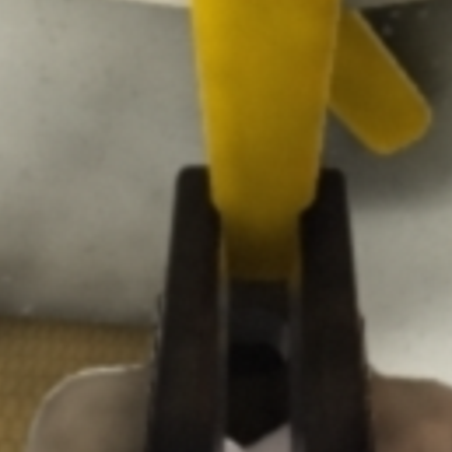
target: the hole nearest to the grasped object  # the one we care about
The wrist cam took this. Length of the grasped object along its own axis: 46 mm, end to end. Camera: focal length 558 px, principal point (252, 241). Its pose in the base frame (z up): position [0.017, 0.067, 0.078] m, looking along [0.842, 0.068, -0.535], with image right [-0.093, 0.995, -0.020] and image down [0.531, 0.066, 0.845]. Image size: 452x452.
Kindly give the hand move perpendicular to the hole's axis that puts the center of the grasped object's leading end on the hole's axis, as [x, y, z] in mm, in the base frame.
[0.3, -2.7, 8.1]
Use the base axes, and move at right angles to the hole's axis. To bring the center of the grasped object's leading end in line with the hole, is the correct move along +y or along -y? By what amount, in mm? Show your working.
Move right ≈ -3.0 mm, along [-0.11, 0.99, -0.04]
Move farther from the camera ≈ -8.0 mm, along [0.00, -0.04, -1.00]
y: -3.0 × 0.99 + -8.0 × -0.04 = -2.6 mm
=> 2.6 mm -y
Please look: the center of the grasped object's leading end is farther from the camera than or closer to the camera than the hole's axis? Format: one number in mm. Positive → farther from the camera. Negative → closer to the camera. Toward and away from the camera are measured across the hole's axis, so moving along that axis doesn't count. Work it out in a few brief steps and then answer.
Leading end at (262, 260), hole at (244, 340)
Gap along the axis ≈ 10.7 mm
Pushed straight in, it lands at (262, 294)
Its miss has a component of 46.0 px farther from the camera
Scale that way ≈ 5.75 px/mm
Offset = 46.0 / 5.75 = 8.0 mm
=> 8.0
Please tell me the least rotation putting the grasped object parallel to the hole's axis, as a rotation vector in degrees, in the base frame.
[0, 1, 0]
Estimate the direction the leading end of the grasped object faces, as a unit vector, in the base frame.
[0.99, 0.10, 0.02]
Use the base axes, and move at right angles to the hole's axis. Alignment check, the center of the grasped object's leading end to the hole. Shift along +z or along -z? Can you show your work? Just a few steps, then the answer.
Move right ≈ -3.0 mm, along [-0.11, 0.99, -0.04]
Move farther from the camera ≈ -8.0 mm, along [0.00, -0.04, -1.00]
z: -3.0 × -0.04 + -8.0 × -1.0 = 8.1 mm
=> +z
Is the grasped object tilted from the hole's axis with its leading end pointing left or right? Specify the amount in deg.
0°
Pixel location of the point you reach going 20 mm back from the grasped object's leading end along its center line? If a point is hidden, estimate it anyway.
(263, 171)
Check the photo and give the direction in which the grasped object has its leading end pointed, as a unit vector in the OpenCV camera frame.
[0.01, 0.55, 0.83]
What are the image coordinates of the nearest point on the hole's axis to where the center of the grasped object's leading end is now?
(242, 310)
